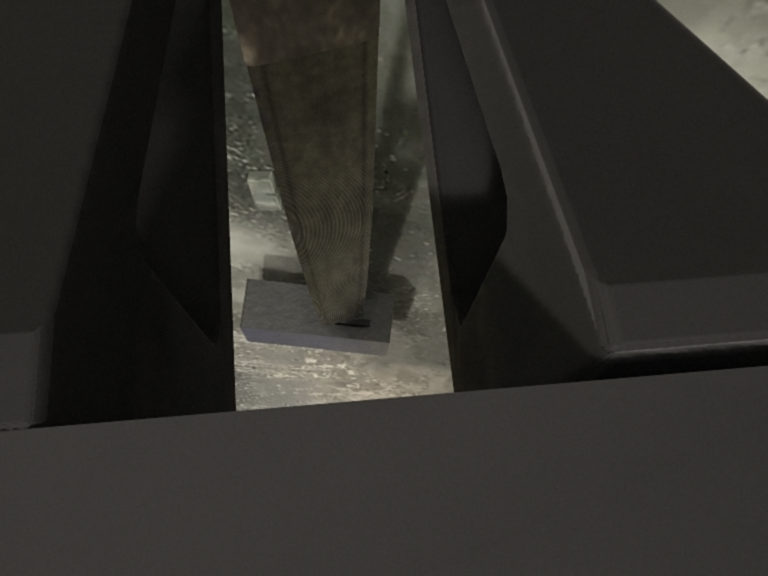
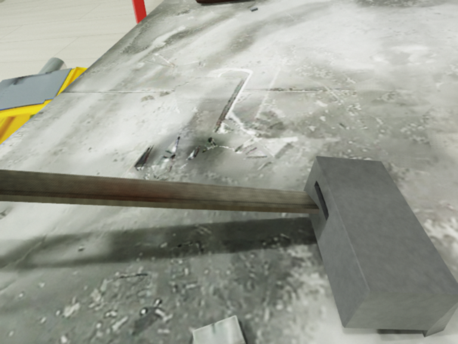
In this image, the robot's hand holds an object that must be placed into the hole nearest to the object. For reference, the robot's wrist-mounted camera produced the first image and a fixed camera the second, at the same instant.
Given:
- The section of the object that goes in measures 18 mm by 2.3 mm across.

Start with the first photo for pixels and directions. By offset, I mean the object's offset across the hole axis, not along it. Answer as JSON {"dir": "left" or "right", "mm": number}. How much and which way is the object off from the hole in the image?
{"dir": "left", "mm": 1.9}
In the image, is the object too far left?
Yes
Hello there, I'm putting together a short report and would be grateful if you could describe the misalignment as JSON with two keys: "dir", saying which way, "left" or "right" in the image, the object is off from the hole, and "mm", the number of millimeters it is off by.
{"dir": "left", "mm": 1.9}
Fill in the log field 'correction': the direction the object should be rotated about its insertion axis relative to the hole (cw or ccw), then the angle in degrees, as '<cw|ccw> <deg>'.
cw 21
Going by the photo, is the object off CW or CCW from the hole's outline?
It's off 21° CCW.
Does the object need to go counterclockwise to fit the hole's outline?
No
